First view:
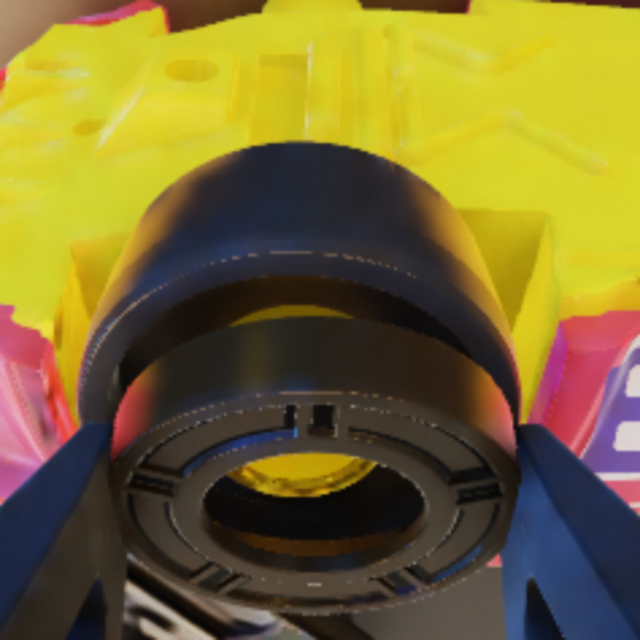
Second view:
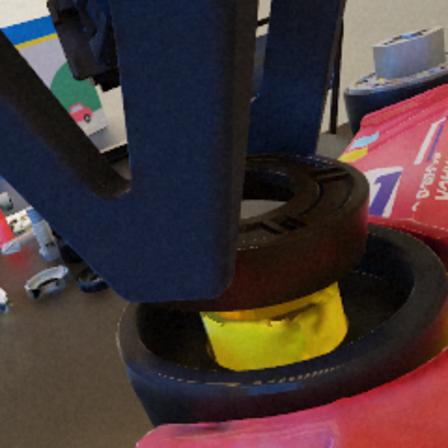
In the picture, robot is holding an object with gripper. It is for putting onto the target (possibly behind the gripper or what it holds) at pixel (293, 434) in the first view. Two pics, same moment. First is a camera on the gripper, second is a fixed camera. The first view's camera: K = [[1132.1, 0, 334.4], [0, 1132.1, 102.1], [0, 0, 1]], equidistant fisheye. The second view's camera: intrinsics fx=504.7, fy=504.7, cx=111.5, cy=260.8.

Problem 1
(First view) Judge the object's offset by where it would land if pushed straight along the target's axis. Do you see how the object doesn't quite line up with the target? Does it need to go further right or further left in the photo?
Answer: It needs to go further left.

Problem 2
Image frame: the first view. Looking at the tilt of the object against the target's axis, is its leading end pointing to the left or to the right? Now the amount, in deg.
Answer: 1° left

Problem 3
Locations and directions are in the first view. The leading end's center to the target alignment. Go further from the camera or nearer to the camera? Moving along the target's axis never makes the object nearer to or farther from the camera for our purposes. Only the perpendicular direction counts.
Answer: Further

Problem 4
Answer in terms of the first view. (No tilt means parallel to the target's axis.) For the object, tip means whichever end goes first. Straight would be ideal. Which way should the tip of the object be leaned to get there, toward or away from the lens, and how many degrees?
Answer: Away from the lens, 10°

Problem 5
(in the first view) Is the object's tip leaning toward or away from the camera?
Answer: It's leaning toward the camera.
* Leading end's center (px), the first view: (314, 446)
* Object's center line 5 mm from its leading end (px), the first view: (314, 488)
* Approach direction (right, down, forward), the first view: [0.00, -0.45, 0.89]
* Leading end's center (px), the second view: (226, 244)
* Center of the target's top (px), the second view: (263, 288)
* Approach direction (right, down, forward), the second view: [0.34, 0.88, 0.34]
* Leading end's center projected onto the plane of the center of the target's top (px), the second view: (237, 282)
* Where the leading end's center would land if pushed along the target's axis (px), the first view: (315, 400)

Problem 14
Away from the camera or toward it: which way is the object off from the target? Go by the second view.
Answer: away
